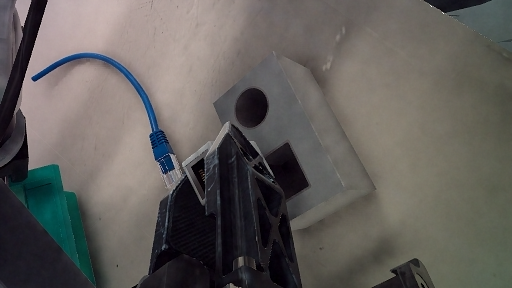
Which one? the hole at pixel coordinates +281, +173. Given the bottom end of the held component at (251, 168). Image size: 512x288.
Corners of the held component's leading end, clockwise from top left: (229, 159), (255, 140), (275, 177), (248, 195)
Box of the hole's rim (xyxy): [256, 141, 309, 206]
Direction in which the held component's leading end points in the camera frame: [0.49, -0.01, 0.87]
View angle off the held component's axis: 30.5 degrees
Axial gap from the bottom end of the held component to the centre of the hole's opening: 4.2 mm
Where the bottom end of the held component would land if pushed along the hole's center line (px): (257, 168)
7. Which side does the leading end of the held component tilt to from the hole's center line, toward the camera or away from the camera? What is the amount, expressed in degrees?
Away, 6.4 degrees
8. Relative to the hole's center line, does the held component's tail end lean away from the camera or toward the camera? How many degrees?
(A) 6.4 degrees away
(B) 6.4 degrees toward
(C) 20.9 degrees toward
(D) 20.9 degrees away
B
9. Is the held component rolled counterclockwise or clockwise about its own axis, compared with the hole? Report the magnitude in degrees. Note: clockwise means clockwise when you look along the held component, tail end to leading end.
Counterclockwise, 1.3 degrees
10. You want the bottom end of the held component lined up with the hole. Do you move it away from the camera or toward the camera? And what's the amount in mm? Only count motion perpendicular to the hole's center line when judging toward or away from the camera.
Toward, 13.5 mm
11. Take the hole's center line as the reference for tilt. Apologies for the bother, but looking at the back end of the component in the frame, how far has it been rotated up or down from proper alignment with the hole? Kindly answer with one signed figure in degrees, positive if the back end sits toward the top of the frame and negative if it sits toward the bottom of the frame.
-5.4°
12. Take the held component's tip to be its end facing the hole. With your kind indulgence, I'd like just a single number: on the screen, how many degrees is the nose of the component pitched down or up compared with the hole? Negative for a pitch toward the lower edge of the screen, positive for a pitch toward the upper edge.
+5.4°
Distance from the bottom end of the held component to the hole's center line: 13.7 mm
